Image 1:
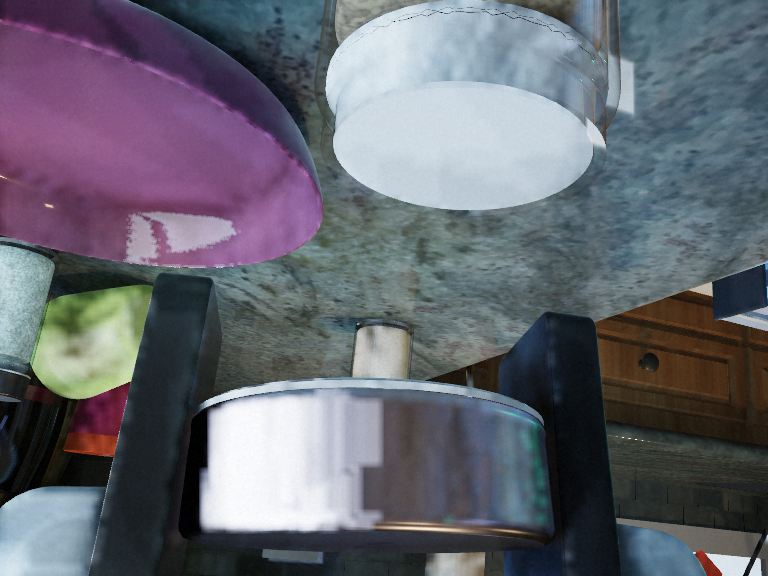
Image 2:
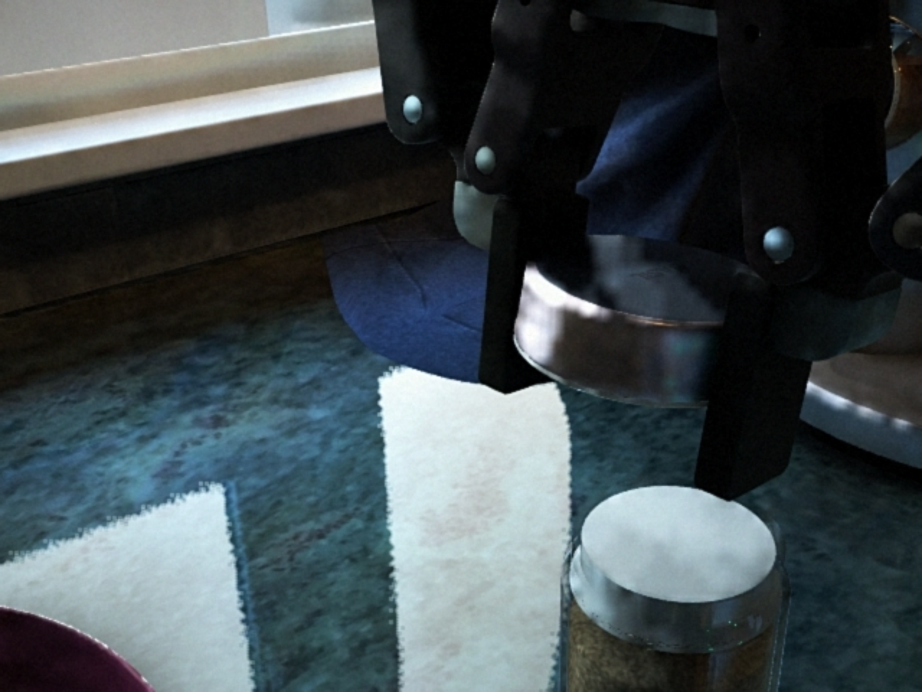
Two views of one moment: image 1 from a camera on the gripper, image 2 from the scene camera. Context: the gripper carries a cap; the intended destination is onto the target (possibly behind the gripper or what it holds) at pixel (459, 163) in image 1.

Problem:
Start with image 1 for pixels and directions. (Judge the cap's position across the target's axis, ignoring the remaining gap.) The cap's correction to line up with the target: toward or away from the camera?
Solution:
Toward

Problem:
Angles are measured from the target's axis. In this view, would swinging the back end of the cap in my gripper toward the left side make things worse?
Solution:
No

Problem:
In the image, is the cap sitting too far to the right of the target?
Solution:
No

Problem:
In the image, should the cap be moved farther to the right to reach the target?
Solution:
Yes

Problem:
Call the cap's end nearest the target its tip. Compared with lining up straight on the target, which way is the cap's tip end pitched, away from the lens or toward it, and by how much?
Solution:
Away from the lens, 6°

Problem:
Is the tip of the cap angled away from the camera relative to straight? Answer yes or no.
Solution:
yes

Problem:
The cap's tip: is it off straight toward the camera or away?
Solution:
Away, by 6°.
